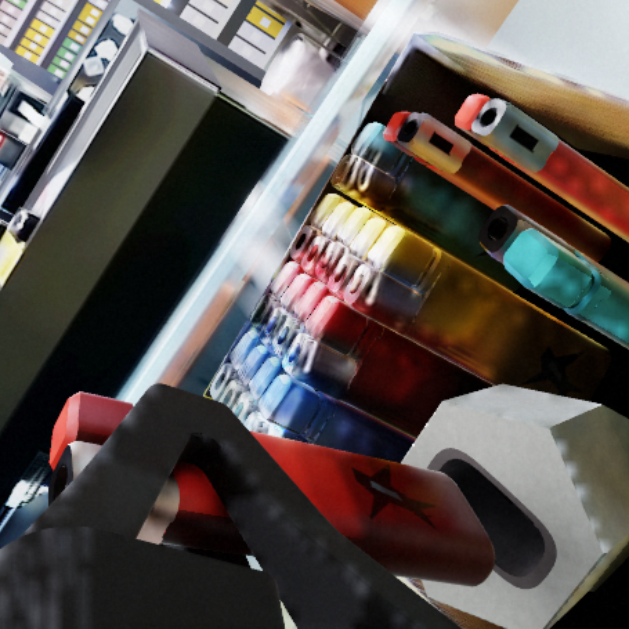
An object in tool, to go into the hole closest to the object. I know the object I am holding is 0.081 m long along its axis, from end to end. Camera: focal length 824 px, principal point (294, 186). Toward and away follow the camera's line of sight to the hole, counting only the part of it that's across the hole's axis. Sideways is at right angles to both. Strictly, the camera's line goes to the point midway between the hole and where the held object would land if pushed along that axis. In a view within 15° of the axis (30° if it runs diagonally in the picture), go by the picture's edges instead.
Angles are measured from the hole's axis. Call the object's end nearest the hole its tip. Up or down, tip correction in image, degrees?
Up 26°
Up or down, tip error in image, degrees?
Down 26°
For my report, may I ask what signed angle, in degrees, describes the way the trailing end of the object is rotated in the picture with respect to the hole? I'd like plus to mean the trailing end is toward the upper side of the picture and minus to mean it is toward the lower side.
+26°
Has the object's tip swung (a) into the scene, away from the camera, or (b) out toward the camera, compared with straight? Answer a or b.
b
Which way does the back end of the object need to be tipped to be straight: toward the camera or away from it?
The back end needs to be tipped toward the camera.
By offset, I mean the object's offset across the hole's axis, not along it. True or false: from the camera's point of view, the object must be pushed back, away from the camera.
True
